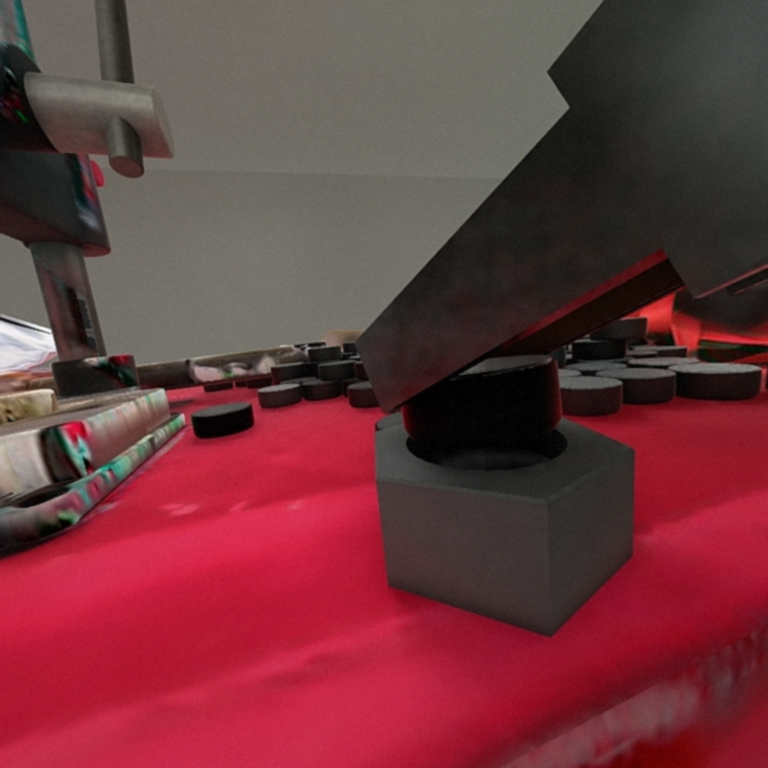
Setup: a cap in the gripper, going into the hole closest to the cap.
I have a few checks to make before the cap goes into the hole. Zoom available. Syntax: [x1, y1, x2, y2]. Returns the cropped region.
[340, 290, 630, 580]
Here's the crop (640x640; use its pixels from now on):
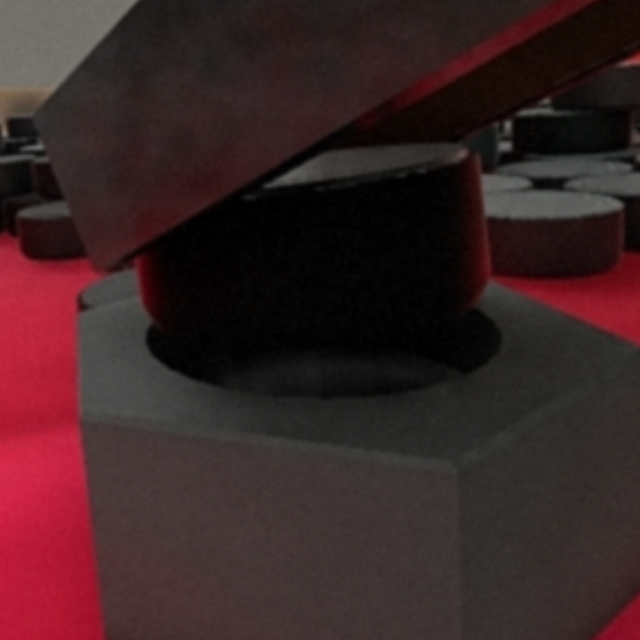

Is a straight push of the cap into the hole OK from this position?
No. Swing the cap's back end 4 degrees to the right and 2 degrees nearer to the camera, pivoting on its leading end. Then slide it straight in.

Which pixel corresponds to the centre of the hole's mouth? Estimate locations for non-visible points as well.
(310, 326)

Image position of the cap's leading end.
(306, 297)

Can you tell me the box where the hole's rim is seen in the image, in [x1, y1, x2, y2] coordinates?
[145, 280, 500, 397]

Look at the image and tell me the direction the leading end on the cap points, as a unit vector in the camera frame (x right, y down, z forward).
[0.16, 0.98, 0.10]

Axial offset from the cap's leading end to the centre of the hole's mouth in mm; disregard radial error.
3 mm

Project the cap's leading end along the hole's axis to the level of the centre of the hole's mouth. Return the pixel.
(308, 326)
